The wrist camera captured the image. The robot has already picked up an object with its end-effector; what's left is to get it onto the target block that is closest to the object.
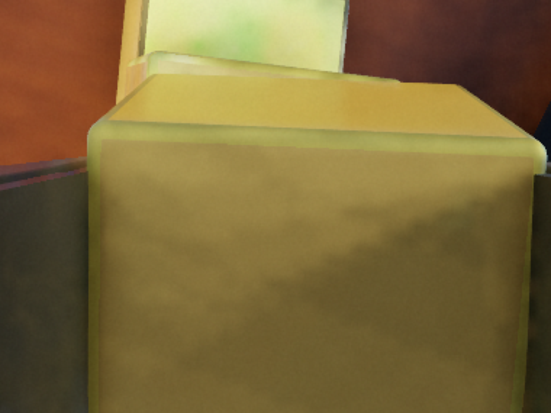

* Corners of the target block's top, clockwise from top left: (149, 47), (409, 77), (380, 352), (121, 342)
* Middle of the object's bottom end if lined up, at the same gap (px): (303, 223)

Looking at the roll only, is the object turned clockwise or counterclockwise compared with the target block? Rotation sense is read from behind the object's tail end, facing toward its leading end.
Counterclockwise

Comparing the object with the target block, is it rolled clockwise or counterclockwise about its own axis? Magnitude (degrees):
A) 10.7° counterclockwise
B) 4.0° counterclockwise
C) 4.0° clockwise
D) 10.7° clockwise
B

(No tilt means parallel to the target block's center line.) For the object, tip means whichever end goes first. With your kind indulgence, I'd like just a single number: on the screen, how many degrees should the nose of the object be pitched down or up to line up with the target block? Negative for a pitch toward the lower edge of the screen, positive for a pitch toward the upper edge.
-7.7°

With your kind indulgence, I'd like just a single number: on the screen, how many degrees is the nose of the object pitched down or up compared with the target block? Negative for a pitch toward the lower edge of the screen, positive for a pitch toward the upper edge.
+7.7°
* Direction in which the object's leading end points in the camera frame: [-0.01, -0.18, 0.98]
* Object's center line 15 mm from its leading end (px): (305, 278)

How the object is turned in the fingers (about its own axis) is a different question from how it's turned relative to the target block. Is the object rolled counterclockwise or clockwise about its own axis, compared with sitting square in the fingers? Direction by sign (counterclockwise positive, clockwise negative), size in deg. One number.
-2.3

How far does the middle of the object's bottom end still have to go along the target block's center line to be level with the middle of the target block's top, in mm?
Can't tell exactly from nearly end-on: roughly 6 to 18 mm. A look from the side would help.

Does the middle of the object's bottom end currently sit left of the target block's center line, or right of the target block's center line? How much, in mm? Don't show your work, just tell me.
Left, 0.3 mm
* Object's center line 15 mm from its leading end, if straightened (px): (349, 252)

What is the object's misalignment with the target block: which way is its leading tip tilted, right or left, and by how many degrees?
Right, 13.5 degrees

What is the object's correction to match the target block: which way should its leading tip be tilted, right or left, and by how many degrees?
Left, 13.5 degrees
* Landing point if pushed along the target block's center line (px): (266, 210)
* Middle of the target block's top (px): (269, 206)
